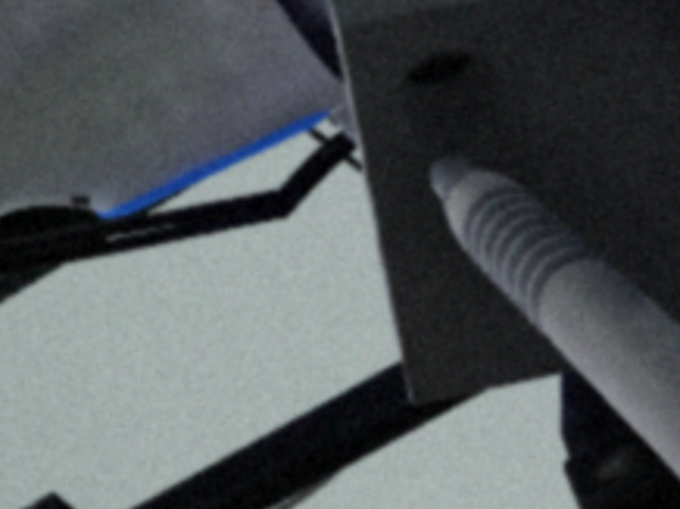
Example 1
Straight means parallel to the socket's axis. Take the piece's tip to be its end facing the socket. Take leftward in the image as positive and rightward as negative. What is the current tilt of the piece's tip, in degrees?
10°
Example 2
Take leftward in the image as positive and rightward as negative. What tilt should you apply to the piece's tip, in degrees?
-10°
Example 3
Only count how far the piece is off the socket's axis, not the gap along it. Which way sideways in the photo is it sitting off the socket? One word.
left
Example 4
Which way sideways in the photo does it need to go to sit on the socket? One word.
right
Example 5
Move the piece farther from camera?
No
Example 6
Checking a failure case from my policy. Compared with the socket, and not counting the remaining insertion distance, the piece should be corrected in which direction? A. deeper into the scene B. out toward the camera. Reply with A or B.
B
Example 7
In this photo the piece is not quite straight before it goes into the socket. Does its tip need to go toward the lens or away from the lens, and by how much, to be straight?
Toward the lens, 4°
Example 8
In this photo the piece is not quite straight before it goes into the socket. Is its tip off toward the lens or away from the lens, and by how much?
Away from the lens, 4°
